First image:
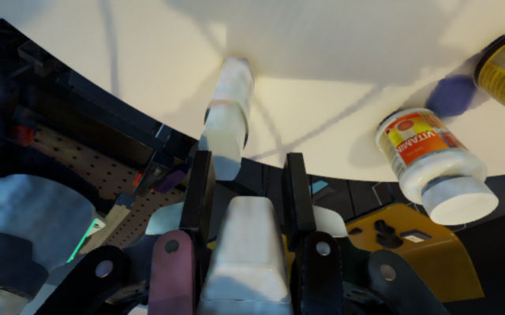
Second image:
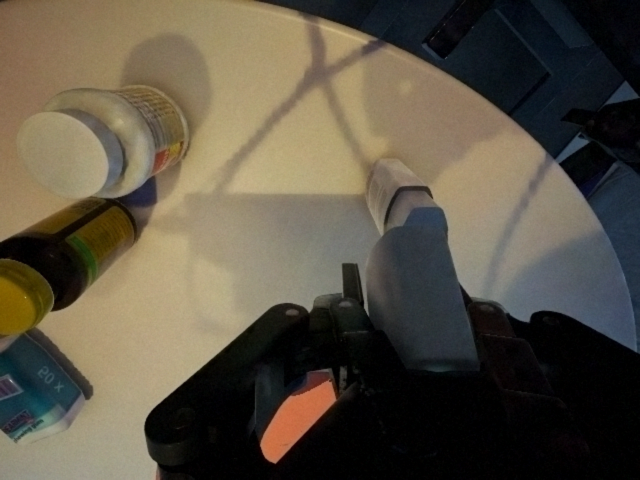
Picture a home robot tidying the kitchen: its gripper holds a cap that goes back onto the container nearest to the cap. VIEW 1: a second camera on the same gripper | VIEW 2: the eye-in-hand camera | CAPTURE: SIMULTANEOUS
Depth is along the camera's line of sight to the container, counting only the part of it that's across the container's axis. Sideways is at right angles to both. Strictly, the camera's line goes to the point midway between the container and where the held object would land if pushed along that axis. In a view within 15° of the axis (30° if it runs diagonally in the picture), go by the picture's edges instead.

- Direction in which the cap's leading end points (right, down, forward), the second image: [-0.01, -0.80, 0.60]
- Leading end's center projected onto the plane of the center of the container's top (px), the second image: [384, 221]
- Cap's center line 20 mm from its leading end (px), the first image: [248, 271]
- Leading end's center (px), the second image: [404, 263]
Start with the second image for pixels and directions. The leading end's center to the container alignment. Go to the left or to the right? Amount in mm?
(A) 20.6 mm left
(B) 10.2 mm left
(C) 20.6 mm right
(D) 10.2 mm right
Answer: D
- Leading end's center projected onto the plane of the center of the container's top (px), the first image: [254, 174]
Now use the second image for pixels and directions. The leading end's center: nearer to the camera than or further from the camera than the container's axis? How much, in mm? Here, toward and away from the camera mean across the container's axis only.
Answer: Nearer, 21.4 mm
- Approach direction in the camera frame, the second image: [-0.02, -0.42, 0.91]
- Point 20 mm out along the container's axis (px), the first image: [213, 184]
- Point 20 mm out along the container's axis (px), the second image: [434, 264]
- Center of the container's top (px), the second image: [422, 245]
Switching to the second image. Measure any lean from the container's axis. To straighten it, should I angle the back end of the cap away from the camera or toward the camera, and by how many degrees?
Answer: Toward the camera, 24 degrees
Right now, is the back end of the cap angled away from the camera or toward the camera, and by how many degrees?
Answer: Away from the camera, 24 degrees
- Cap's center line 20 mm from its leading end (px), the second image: [413, 313]
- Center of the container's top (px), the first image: [220, 157]
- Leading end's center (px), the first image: [250, 240]
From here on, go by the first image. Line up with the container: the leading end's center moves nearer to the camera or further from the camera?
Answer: Nearer
